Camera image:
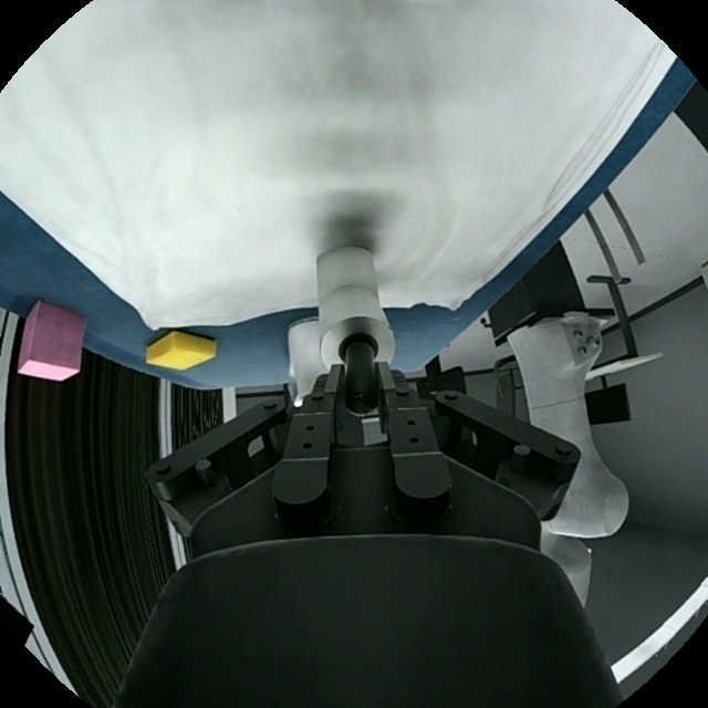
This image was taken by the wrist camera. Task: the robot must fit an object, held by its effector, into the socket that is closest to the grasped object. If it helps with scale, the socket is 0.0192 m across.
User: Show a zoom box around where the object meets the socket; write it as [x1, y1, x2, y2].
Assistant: [300, 290, 420, 410]
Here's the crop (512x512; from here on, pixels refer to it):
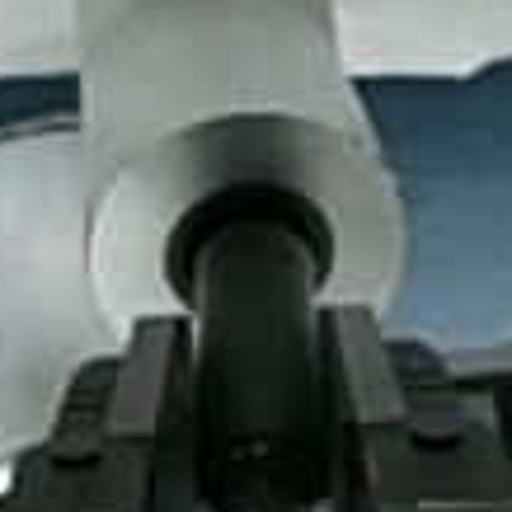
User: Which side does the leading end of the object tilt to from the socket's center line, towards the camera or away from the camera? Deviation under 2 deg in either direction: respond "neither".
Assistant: neither
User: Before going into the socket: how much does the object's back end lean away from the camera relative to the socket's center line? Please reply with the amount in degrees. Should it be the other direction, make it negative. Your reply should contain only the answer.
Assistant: -1
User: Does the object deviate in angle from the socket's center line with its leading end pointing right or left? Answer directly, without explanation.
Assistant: Right
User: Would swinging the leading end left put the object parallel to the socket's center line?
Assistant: Yes
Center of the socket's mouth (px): (249, 257)
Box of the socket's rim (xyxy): [180, 197, 317, 314]
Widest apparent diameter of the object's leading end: 117 px
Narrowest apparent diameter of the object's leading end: 98 px
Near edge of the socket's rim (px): (236, 199)
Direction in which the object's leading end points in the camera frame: [-0.01, -0.54, 0.84]
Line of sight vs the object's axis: 33 deg
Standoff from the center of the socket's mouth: 4 mm
